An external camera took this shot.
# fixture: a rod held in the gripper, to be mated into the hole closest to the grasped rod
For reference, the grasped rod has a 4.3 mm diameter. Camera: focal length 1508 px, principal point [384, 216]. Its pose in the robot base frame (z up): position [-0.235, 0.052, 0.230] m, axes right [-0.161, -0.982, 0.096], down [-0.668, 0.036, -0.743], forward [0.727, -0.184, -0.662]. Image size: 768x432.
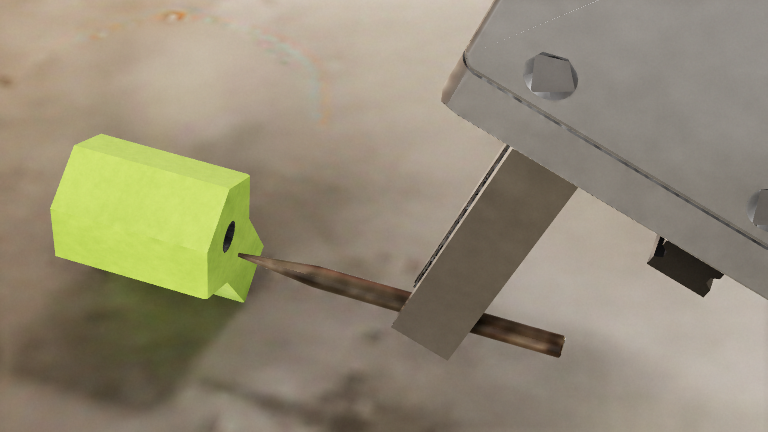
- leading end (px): [238, 254]
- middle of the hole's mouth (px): [229, 236]
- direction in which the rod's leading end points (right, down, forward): [-0.95, -0.26, 0.17]
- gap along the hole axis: 2.8 mm
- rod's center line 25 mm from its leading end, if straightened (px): [360, 289]
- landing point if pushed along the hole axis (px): [224, 250]

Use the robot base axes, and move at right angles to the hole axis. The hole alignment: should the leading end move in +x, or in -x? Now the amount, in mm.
1.8 mm +x

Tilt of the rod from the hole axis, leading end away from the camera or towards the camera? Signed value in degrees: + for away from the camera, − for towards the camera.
1

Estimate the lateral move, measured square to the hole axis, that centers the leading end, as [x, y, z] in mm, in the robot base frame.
[1.8, -0.9, 2.0]

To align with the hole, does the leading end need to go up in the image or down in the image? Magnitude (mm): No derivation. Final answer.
2.9 mm up

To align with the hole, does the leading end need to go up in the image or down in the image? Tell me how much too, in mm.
2.9 mm up

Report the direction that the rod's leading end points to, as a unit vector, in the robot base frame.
[0.45, 0.89, -0.01]

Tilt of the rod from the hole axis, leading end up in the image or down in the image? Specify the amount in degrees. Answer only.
0°
